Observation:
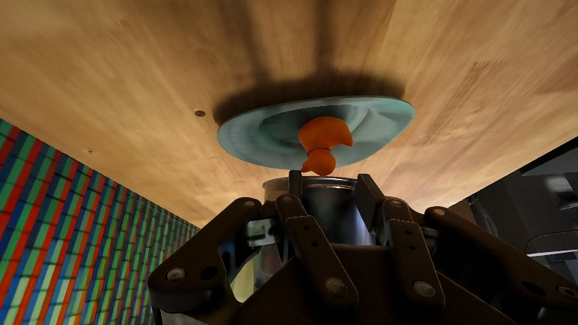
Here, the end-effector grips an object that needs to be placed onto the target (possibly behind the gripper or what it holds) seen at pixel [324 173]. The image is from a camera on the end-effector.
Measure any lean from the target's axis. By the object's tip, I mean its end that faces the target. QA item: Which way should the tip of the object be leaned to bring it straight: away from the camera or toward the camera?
The tip should be leaned 9° away from the camera.
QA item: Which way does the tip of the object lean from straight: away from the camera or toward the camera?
The tip leans 9° toward the camera.
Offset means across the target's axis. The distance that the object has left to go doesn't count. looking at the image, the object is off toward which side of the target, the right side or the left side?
the left side
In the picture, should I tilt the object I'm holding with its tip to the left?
Yes
